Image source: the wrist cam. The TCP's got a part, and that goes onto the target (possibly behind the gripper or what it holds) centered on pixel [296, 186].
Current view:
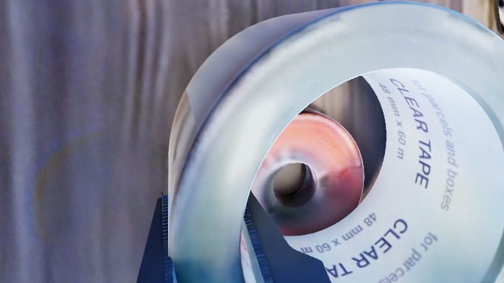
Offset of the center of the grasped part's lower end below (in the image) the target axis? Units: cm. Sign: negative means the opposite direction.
-1.89
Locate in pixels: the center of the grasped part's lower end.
[304, 146]
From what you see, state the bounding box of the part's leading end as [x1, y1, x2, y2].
[169, 14, 418, 272]
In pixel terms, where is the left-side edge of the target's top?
[220, 194]
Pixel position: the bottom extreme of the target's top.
[295, 258]
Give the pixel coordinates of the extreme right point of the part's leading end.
[418, 138]
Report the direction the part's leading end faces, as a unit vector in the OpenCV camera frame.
[-0.23, -0.10, 0.97]
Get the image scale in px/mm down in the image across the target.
2.2
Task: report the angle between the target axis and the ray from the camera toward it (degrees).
30°
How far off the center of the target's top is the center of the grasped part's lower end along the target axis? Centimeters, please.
0.26 cm
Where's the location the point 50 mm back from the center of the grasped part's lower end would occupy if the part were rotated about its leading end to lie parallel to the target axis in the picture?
[363, 197]
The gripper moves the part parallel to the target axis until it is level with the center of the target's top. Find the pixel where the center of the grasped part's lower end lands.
[302, 145]
